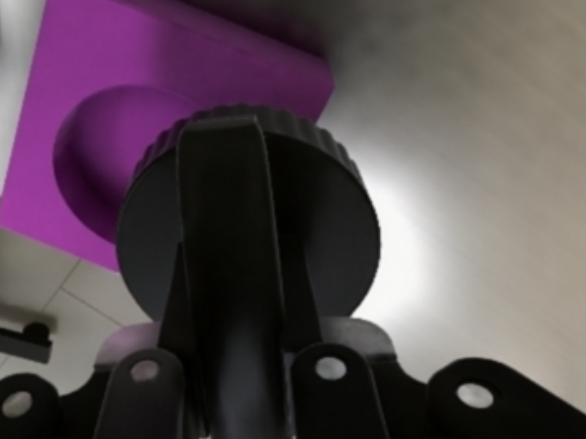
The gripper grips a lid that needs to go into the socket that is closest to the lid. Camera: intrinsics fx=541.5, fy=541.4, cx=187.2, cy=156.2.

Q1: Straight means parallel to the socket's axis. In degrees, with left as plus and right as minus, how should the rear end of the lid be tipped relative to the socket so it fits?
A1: +3°
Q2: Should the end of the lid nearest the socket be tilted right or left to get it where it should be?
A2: right
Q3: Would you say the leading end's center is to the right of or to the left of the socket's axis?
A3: Right
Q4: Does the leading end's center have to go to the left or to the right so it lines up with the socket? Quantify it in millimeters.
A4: Left, 35 mm
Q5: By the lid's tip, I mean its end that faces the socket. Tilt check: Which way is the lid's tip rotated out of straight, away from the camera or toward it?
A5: The tip is rotated 4° away from the camera.
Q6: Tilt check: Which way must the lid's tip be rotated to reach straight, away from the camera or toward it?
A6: The tip must be rotated 4° toward the camera.
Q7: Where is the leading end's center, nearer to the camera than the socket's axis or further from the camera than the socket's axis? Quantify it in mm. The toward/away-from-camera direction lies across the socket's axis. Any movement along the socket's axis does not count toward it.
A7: Nearer, 18 mm
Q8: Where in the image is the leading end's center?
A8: (244, 214)
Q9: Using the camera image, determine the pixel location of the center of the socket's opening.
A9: (144, 174)
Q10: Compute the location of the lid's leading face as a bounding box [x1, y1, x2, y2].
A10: [127, 102, 365, 310]
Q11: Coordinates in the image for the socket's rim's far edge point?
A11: (124, 248)
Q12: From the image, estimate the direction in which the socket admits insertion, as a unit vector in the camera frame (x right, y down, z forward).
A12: [0.16, -0.43, 0.89]
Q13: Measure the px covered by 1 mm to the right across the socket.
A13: 2.7
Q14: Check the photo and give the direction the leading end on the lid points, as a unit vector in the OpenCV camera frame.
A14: [0.09, -0.38, 0.92]
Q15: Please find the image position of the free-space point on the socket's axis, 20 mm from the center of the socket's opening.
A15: (130, 202)
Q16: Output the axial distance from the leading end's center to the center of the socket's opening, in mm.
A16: 35 mm
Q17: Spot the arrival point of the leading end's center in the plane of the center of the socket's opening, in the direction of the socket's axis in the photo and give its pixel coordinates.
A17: (250, 162)
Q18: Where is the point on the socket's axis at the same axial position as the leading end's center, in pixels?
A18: (118, 227)
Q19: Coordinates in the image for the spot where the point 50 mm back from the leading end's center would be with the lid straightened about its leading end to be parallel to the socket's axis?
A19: (228, 338)
